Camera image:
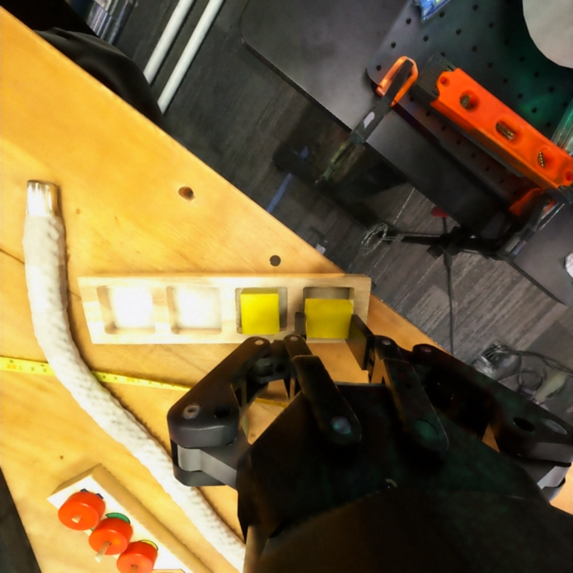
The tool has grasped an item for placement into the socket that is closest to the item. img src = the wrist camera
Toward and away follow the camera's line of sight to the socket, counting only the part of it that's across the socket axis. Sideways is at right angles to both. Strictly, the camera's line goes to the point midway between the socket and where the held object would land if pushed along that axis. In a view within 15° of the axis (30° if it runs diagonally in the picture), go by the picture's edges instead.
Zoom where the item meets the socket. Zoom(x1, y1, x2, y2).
zoom(260, 260, 360, 360)
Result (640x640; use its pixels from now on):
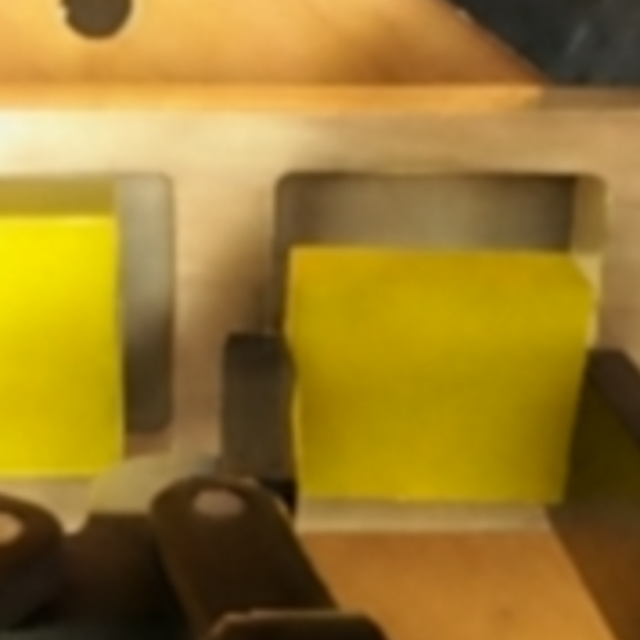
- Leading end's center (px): x=419, y=353
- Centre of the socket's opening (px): x=432, y=326
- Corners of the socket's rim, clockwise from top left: x=272, y=169, x=610, y=171, x=583, y=474, x=263, y=474
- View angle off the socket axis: 23.3 degrees
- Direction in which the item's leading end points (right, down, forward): [0.01, -0.31, 0.95]
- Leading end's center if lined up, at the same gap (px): x=442, y=344
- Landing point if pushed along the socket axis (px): x=410, y=335

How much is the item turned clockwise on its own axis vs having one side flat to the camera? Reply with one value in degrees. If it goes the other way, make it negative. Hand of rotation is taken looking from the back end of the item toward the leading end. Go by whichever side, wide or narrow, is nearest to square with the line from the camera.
22.2

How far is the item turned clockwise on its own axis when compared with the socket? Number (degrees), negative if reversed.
0.7

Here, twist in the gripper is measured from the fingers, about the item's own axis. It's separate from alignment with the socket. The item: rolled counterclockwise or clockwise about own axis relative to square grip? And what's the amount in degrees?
Counterclockwise, 1.1 degrees
